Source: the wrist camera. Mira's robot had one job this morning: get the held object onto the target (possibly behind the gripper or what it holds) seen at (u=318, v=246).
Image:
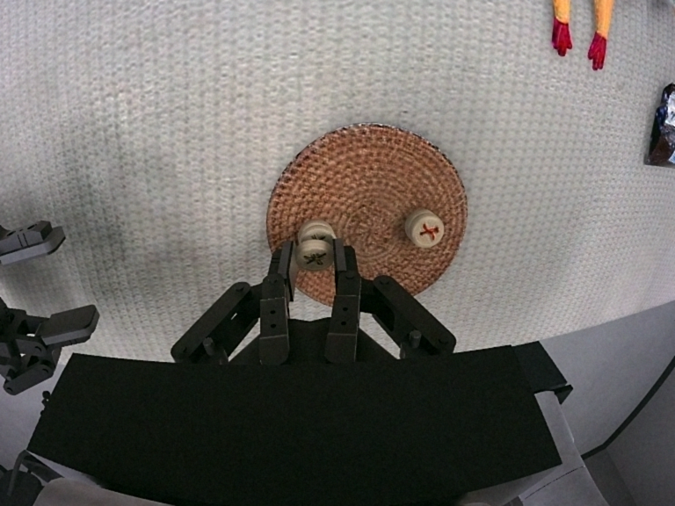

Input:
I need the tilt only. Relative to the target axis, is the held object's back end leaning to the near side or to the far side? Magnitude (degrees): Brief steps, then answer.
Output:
If it were straight, the held object would be seen about 30° from end-on
It's seen about 51° from end-on
Its back end leans 51 - 30 = 21° to the far side, so its leading end points to the near side
Answer: Far side, 21°
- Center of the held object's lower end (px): (314, 250)
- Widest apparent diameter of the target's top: 36 px
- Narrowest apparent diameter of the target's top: 32 px
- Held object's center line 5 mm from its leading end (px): (314, 256)
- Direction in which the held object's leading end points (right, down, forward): [-0.05, -0.78, 0.62]
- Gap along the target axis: 7.1 mm
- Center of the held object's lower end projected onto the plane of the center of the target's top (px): (314, 245)
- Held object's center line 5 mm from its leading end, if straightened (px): (314, 254)
